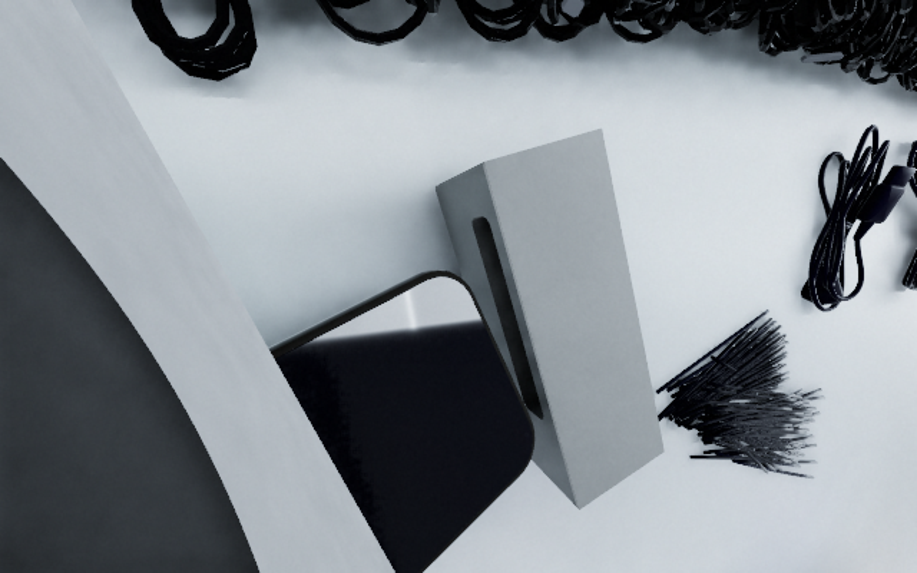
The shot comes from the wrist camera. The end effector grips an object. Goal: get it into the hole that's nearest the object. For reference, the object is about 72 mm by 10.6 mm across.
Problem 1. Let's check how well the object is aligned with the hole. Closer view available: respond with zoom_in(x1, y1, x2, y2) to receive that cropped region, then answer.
zoom_in(240, 113, 700, 573)
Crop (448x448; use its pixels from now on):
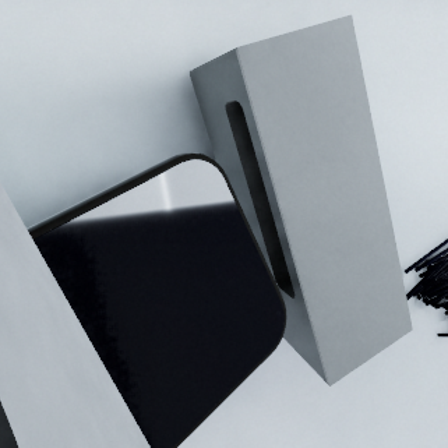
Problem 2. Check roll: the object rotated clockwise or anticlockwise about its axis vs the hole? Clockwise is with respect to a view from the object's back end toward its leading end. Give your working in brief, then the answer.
Across its leading end, its midline runs from (214, 160) to (282, 308)
Matched to the hole, that would run from (220, 159) to (275, 304)
So it's rolled about 8° anticlockwise
Answer: anticlockwise
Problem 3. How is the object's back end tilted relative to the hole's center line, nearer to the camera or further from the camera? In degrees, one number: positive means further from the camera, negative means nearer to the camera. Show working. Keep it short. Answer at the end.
If it were straight, the object would be seen about 72° from end-on
It's seen about 62° from end-on
Its back end leans 72 - 62 = 10° nearer to the camera, so its leading end points further from the camera
Answer: -10
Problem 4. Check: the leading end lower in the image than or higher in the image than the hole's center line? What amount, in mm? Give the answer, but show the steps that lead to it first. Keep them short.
Leading end at (249, 236), hole at (260, 204)
Gap along the axis ≈ 9.3 mm
Pushed straight in, it lands at (272, 225)
Its miss has a component of 24.2 px toward the bottom of the picture
Scale that way ≈ 2.9 px/mm
Offset = 24.2 / 2.9 = 8.3 mm
Answer: 8.3 mm lower
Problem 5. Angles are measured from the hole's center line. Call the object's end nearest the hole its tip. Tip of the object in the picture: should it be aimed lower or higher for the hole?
lower
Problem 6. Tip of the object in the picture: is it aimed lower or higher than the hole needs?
higher
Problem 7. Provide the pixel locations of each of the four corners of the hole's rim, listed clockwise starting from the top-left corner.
(223, 102), (240, 99), (297, 302), (277, 285)
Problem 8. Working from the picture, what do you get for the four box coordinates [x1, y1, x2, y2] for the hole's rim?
[223, 99, 297, 302]
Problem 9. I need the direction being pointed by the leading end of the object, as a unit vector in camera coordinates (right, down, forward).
[0.77, -0.43, 0.47]
